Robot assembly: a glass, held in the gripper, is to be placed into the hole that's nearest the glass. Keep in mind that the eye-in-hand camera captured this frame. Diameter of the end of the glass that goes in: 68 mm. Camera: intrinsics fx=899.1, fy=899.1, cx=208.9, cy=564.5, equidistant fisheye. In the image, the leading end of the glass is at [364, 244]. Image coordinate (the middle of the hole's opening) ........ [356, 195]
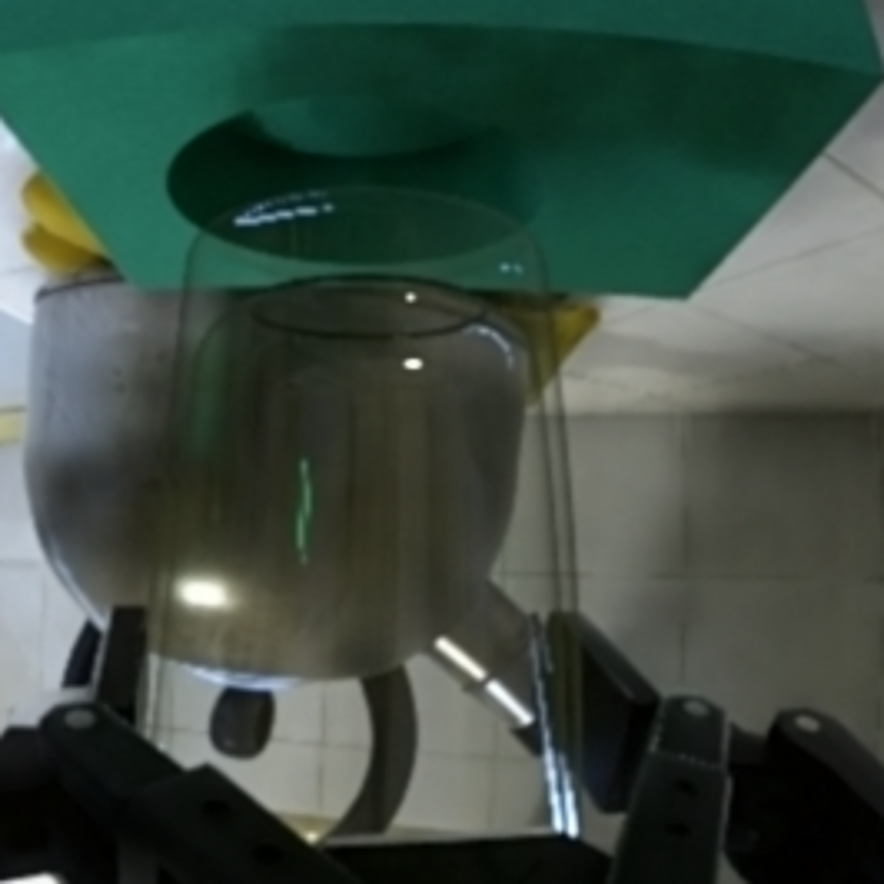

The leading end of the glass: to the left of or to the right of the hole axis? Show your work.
Leading end at [364, 244], hole at [356, 195]
Gap along the axis ≈ 11.7 mm
Pushed straight in, it lands at [364, 187]
Its miss has a component of 7.6 px to the right
Scale that way ≈ 5.4 px/mm
Offset = 7.6 / 5.4 = 1.4 mm
Final answer: Right

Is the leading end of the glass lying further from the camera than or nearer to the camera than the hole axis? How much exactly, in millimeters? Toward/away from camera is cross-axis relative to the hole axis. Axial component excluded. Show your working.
Leading end at [364, 244], hole at [356, 195]
Gap along the axis ≈ 11.7 mm
Pushed straight in, it lands at [364, 187]
Its miss has a component of 8.5 px nearer to the camera
Scale that way ≈ 2.36 px/mm
Offset = 8.5 / 2.36 = 3.6 mm
Final answer: 3.6 mm nearer

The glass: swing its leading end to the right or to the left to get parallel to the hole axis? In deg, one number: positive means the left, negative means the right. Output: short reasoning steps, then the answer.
Leading end at [364, 244]
50 mm back along its center line: [365, 522]
If it were straight, that would be at [361, 521]
The difference has a component of 3.9 px to the right
At about 5.83 px/mm, that's 3.9 / 5.83 = 0.7 mm
Its back end leans asin(0.7 / 50) = 1° that way, so its leading end points to the left
Final answer: -1

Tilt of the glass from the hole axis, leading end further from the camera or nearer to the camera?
Nearer
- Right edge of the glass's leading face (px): [531, 248]
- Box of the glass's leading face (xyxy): [195, 180, 533, 290]
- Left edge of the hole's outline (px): [169, 198]
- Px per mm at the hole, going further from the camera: 2.3
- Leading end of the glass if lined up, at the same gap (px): [357, 252]
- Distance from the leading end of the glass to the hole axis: 3.9 mm
